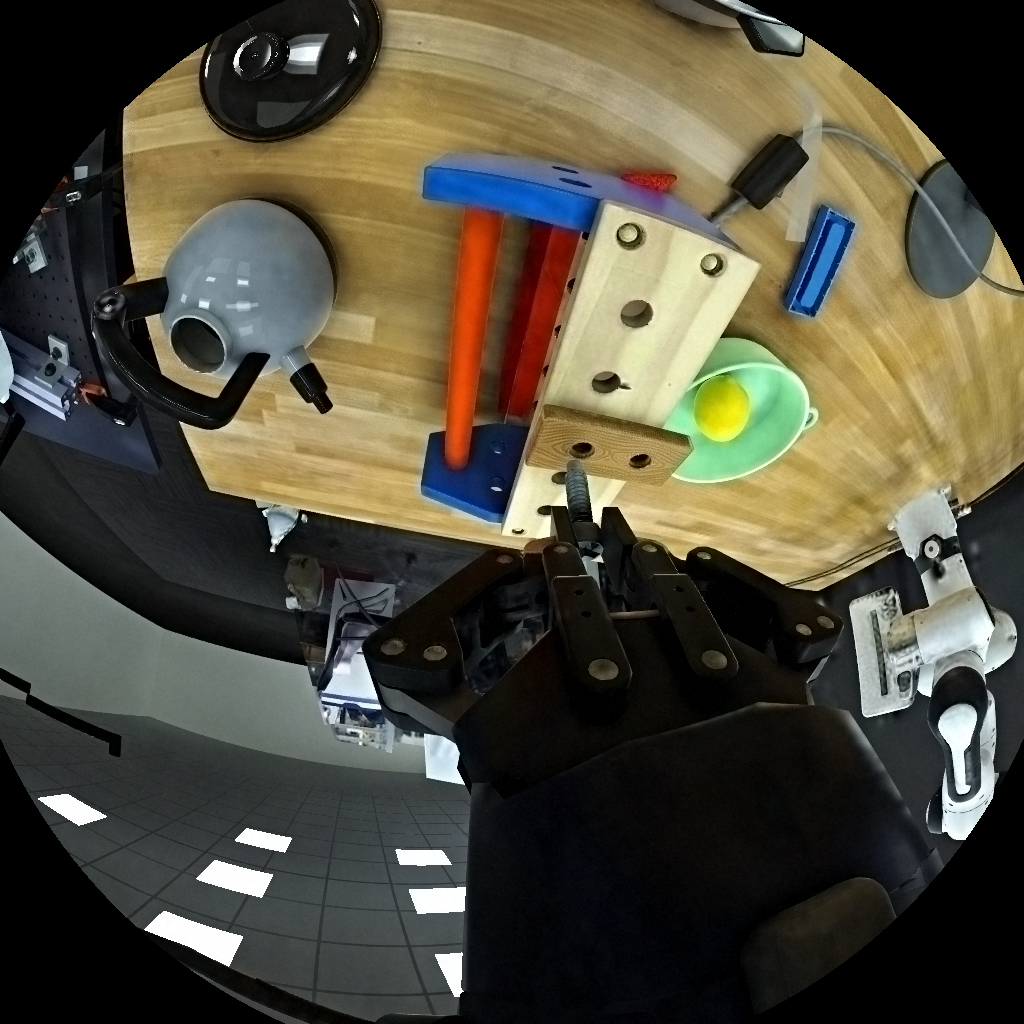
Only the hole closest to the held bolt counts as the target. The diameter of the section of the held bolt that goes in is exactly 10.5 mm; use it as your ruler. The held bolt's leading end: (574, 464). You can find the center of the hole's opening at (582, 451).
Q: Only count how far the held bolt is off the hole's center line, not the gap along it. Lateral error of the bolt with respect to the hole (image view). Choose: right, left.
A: Left
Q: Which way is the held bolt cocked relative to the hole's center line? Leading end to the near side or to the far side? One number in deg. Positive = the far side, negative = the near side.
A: 6
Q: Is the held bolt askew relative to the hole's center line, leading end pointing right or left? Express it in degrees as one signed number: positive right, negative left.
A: -1
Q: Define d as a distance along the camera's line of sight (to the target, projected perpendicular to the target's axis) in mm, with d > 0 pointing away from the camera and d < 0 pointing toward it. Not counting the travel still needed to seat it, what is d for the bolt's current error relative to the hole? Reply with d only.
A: -2.1
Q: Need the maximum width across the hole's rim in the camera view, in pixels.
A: 24 px
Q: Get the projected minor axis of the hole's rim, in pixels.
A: 15 px
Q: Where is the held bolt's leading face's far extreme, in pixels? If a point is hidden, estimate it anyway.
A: (574, 470)
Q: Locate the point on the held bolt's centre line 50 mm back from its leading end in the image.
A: (583, 547)
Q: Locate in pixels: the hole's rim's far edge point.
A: (582, 458)
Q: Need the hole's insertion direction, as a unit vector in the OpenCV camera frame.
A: [0.00, -0.86, 0.51]
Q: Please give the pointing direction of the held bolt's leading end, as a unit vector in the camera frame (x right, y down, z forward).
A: [0.01, -0.80, 0.60]
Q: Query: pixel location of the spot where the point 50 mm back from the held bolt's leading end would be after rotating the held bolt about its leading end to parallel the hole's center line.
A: (583, 553)
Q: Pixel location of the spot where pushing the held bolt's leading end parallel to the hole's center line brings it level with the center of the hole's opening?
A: (572, 449)
